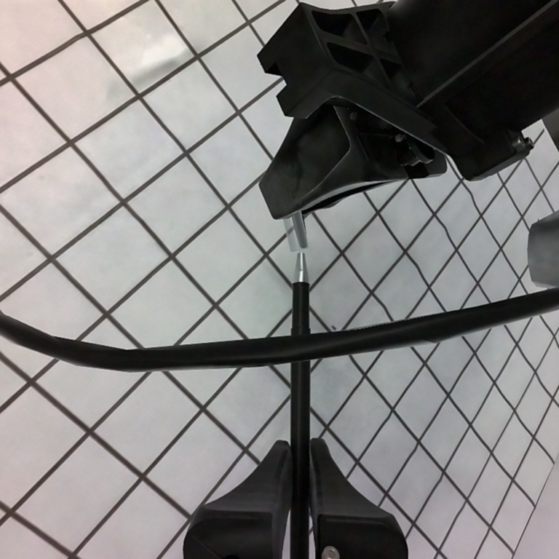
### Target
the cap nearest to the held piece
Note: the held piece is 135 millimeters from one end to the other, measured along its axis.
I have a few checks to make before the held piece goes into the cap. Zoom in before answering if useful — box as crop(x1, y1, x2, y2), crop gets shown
crop(260, 230, 360, 330)
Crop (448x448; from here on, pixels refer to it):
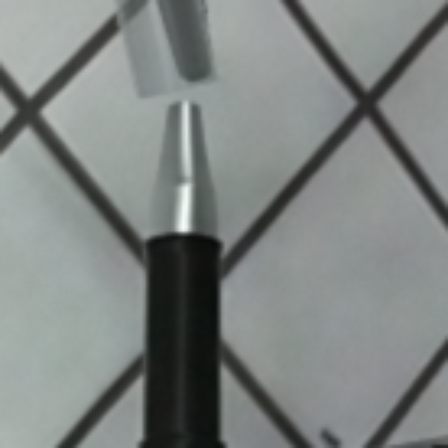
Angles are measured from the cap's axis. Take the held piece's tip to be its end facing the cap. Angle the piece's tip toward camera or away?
toward
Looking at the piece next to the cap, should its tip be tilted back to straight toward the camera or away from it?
Its tip should be tilted back toward the camera.
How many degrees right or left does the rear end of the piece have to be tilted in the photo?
13° right.
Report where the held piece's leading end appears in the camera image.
(184, 104)
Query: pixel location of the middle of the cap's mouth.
(178, 90)
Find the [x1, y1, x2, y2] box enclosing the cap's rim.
[140, 81, 217, 99]
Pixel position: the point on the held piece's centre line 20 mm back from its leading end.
(183, 285)
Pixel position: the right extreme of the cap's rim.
(217, 80)
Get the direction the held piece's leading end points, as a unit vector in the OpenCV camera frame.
[0.02, -0.97, 0.25]
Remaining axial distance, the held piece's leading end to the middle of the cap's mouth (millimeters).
1.6 mm
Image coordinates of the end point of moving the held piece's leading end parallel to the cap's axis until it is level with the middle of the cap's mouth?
(180, 90)
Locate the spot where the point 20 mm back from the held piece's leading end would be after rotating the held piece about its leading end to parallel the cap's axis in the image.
(225, 284)
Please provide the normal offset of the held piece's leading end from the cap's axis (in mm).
8.2
